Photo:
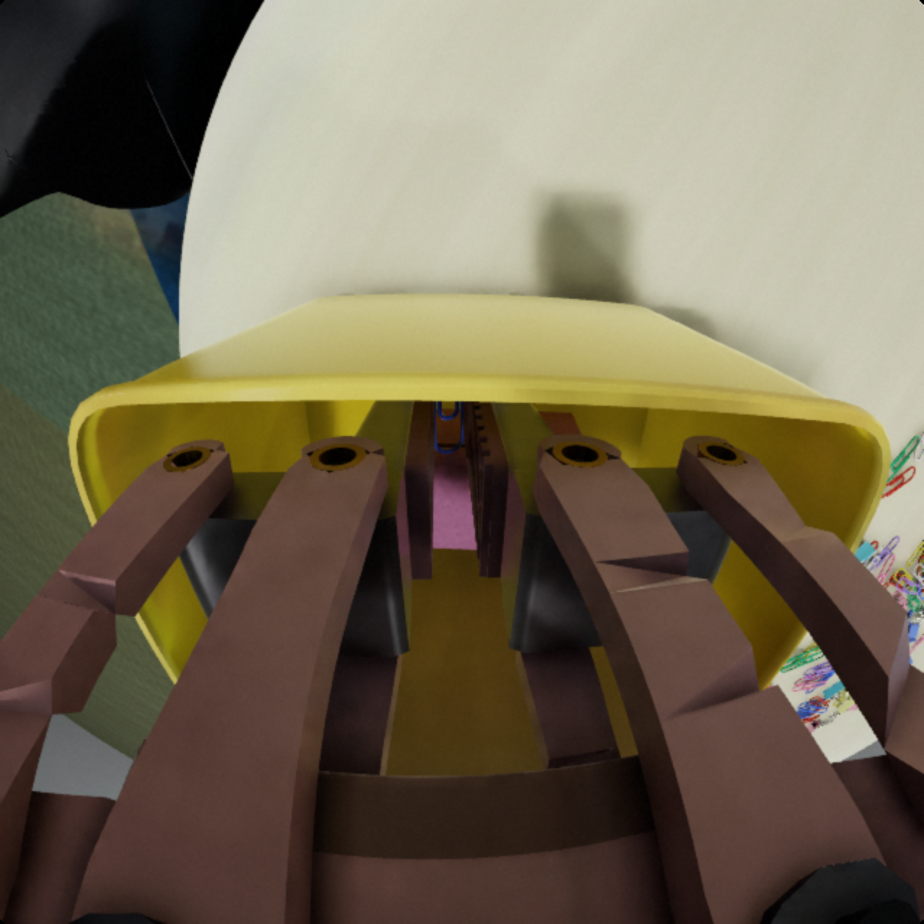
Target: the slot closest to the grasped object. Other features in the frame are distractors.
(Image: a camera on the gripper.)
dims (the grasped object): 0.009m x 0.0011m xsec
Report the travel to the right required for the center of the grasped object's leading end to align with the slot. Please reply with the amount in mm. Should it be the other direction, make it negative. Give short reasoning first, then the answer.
Leading end at (448, 453), slot at (450, 445)
Gap along the axis ≈ 1.3 mm
Pushed straight in, it lands at (448, 457)
Its miss has a component of 1.5 px to the left
Scale that way ≈ 3.68 px/mm
Offset = 1.5 / 3.68 = 0.4 mm
Answer: 0.4
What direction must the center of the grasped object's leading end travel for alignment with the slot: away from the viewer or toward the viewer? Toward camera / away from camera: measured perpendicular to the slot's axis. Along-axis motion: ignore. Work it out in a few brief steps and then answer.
Leading end at (448, 453), slot at (450, 445)
Gap along the axis ≈ 1.3 mm
Pushed straight in, it lands at (448, 457)
Its miss has a component of 12.1 px toward the viewer
Scale that way ≈ 1.66 px/mm
Offset = 12.1 / 1.66 = 7.3 mm
Answer: away
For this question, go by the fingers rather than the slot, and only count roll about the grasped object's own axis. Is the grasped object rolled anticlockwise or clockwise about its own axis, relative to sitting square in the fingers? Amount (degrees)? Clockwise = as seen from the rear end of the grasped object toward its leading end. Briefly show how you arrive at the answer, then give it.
Across its leading end, its midline runs from (437, 455) to (460, 451)
Square in the fingers, that would run from (436, 453) to (461, 453)
So it's rolled about 21° anticlockwise
Answer: anticlockwise, 21°
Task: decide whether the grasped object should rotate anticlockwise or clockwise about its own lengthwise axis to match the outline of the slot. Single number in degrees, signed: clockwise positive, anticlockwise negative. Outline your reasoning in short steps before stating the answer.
Across its leading end, its midline runs from (437, 455) to (460, 451)
Matched to the slot, that would run from (436, 453) to (461, 453)
So it's rolled about 26° anticlockwise
Answer: 26
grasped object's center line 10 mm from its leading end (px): (448, 418)
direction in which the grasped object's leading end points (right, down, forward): [-0.01, 0.88, 0.47]
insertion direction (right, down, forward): [0.00, 0.88, 0.47]
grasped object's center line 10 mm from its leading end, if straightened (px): (448, 418)
